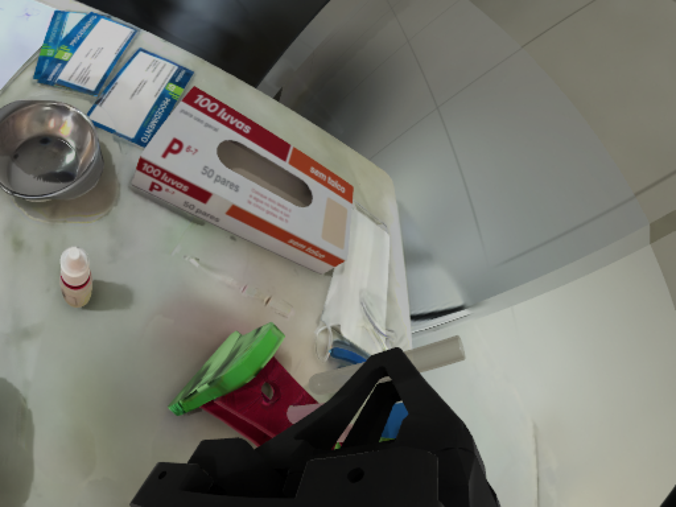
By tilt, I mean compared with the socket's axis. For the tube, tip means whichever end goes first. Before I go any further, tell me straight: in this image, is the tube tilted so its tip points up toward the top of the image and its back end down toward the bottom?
No
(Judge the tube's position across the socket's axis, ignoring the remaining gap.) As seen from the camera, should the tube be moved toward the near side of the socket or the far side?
near
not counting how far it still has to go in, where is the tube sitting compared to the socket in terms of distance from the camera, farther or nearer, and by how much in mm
farther, 4.8 mm
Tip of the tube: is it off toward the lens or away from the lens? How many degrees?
Toward the lens, 19°
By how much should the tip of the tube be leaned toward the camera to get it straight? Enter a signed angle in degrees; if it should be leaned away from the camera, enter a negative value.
-19°
